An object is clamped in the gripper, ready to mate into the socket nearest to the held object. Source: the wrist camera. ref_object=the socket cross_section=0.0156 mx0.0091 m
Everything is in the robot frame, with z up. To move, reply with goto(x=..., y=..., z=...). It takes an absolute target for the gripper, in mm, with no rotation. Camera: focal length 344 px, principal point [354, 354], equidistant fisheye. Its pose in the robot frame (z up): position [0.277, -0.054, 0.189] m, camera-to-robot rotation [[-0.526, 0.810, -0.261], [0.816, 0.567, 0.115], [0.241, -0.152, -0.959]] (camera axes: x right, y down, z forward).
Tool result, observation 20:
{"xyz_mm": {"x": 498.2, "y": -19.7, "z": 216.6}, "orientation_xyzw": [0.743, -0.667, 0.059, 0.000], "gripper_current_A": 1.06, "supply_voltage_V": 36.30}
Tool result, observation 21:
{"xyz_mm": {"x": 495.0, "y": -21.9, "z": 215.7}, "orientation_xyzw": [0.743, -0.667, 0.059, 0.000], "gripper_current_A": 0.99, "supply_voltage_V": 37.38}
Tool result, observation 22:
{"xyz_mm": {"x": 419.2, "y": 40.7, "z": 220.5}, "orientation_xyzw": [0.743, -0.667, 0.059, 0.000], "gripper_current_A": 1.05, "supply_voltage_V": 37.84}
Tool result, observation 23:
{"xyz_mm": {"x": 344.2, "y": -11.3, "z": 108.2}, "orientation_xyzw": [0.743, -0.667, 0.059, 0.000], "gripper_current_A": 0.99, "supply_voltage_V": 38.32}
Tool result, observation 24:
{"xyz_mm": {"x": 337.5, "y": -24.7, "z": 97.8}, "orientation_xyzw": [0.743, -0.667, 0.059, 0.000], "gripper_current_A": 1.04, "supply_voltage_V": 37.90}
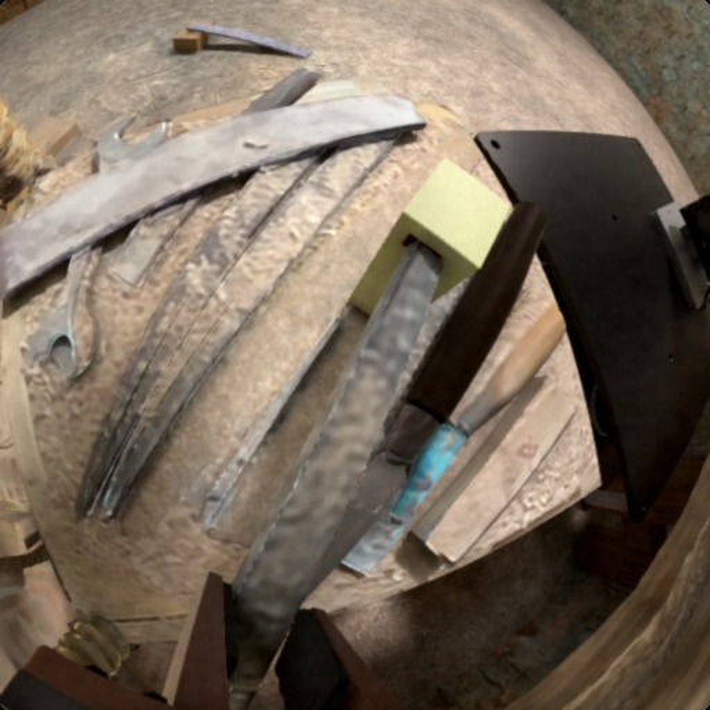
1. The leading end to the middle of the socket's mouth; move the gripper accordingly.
goto(x=336.9, y=-26.2, z=97.3)
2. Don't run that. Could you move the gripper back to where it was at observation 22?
goto(x=419.2, y=40.7, z=220.5)
